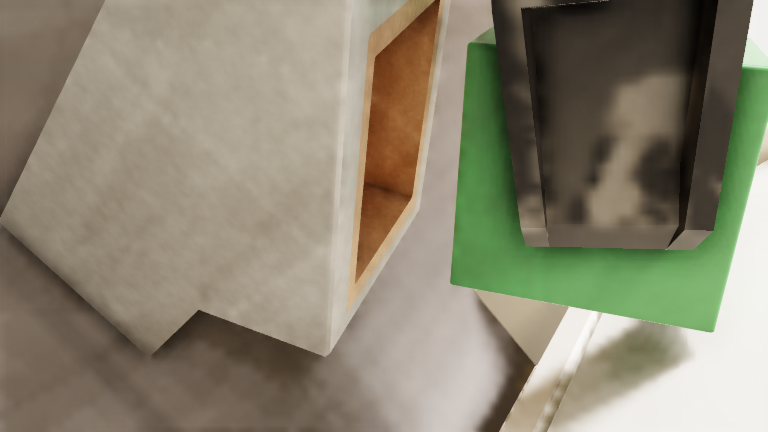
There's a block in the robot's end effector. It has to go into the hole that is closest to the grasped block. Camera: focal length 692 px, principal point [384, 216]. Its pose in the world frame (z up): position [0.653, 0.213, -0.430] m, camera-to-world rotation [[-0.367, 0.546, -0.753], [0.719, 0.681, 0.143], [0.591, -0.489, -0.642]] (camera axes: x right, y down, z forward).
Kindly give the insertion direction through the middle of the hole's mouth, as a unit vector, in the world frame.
[0.00, -0.83, -0.56]
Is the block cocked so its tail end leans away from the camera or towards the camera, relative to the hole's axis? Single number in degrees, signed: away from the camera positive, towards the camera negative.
-1.8
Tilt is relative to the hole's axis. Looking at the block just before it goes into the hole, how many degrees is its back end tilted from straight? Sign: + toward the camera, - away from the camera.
+1.8°
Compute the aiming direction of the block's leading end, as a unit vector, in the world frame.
[0.05, -0.74, -0.67]
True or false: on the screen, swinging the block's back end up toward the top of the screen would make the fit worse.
True
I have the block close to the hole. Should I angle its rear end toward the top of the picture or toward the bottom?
Bottom
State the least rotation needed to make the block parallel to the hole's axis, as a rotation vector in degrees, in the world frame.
[-8, 2, -2]
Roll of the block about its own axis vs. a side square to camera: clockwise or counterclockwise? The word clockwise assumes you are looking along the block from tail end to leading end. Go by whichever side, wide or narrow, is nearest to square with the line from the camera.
counterclockwise
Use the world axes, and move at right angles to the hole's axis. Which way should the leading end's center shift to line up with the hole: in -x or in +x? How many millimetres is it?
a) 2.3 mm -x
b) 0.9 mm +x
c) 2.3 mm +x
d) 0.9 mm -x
b
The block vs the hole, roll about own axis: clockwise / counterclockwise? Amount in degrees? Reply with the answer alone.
11.2 degrees clockwise
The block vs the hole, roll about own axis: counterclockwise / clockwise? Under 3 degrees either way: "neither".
clockwise
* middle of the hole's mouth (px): [397, 141]
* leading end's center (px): [475, 148]
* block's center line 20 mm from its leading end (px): [602, 164]
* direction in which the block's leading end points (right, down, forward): [-0.95, -0.15, 0.29]
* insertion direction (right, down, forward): [-0.93, -0.29, 0.24]
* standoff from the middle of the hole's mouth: 13.1 mm
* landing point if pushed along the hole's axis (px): [400, 127]
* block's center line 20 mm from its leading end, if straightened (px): [598, 182]
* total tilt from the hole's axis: 8.2 degrees
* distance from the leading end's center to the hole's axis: 2.4 mm
